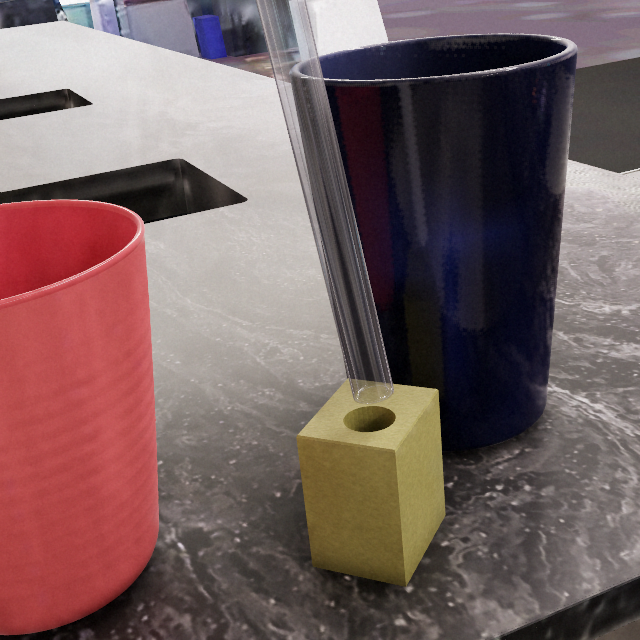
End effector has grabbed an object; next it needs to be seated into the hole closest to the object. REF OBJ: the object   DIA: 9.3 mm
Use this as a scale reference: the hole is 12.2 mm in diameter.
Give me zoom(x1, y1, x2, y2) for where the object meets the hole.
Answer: zoom(250, 240, 550, 540)
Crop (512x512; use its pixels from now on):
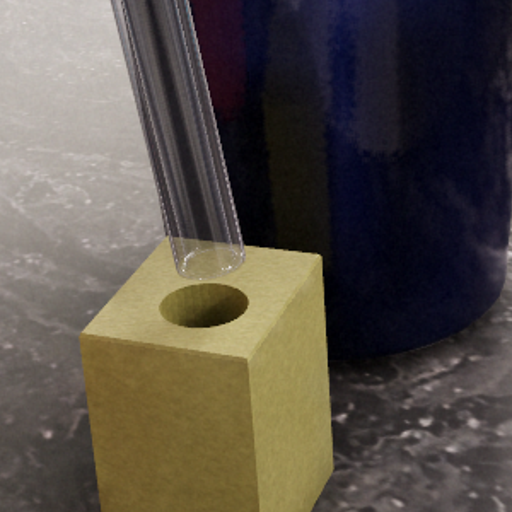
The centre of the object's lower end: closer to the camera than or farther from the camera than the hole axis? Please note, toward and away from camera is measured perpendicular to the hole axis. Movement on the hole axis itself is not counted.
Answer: Closer
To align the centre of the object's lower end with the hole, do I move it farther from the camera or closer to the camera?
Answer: Farther
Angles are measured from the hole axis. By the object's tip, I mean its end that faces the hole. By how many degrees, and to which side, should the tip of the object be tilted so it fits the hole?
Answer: 7° to the left
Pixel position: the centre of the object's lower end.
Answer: (211, 262)
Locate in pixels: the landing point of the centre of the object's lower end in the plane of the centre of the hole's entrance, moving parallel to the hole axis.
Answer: (216, 320)
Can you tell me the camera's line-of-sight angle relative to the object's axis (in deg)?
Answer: 63
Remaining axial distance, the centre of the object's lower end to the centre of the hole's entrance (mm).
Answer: 8.6 mm
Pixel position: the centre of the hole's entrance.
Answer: (203, 305)
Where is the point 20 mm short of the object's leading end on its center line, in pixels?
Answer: (178, 125)
